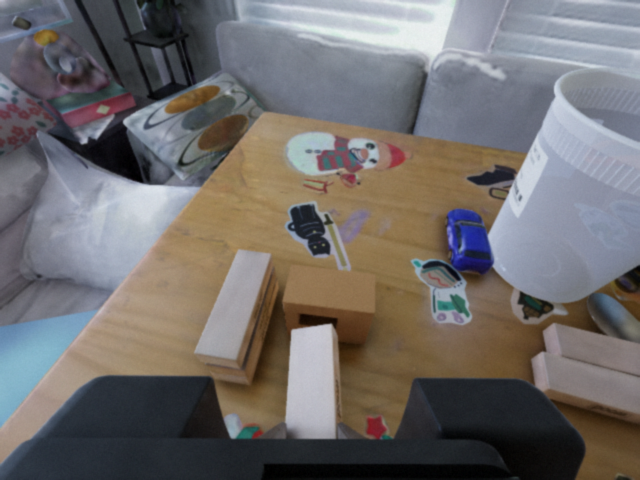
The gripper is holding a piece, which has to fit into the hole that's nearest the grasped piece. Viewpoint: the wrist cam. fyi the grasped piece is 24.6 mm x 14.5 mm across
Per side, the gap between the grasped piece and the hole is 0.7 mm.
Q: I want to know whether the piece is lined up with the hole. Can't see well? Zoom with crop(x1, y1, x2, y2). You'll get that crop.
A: crop(220, 260, 430, 470)
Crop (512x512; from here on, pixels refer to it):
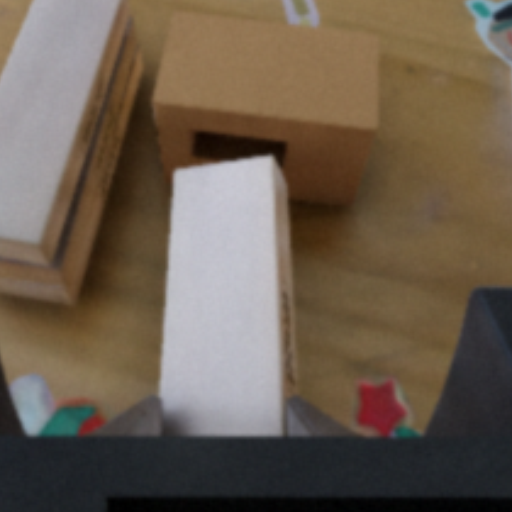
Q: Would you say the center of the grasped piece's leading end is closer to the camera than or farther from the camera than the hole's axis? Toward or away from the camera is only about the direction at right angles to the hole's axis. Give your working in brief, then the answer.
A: Leading end at (231, 176), hole at (237, 149)
Gap along the axis ≈ 13.9 mm
Pushed straight in, it lands at (239, 124)
Its miss has a component of 25.0 px closer to the camera
Scale that way ≈ 1.78 px/mm
Offset = 25.0 / 1.78 = 14.0 mm
Answer: Closer
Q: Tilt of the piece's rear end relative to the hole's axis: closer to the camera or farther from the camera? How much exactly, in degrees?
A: Closer, 6°
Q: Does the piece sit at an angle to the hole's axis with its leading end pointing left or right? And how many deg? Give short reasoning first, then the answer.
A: Leading end at (231, 176)
50 mm back along its center line: (230, 409)
If it were straight, that would be at (196, 413)
The difference has a component of 32.4 px right
At about 5.1 px/mm, that's 32.4 / 5.1 = 6.4 mm
Its rear end leans asin(6.4 / 50) = 7° that way, so its leading end points left
Answer: Left, 7°
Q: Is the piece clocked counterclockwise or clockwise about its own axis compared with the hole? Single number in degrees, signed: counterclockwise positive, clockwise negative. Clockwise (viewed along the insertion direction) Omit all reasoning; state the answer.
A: 17
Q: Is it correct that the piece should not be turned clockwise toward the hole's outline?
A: No
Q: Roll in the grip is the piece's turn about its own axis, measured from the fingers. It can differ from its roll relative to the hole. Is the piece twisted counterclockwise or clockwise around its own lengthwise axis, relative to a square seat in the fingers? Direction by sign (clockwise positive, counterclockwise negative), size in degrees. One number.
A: -17
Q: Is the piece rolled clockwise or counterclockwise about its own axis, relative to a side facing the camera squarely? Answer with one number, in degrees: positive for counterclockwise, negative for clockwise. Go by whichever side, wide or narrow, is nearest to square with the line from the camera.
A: 16
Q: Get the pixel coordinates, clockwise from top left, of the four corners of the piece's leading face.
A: (173, 168), (273, 153), (287, 183), (192, 197)
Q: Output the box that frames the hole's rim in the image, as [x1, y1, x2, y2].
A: [189, 129, 287, 168]
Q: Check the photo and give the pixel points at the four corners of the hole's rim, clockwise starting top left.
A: (189, 129), (287, 142), (284, 168), (191, 156)
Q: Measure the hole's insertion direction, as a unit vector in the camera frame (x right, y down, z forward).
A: [0.13, -0.75, 0.65]
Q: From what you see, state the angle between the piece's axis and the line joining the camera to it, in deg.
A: 60°
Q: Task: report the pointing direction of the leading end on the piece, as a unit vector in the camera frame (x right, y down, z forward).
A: [-0.01, -0.69, 0.72]
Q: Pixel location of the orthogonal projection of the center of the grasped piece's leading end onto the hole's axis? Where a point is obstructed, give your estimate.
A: (230, 199)
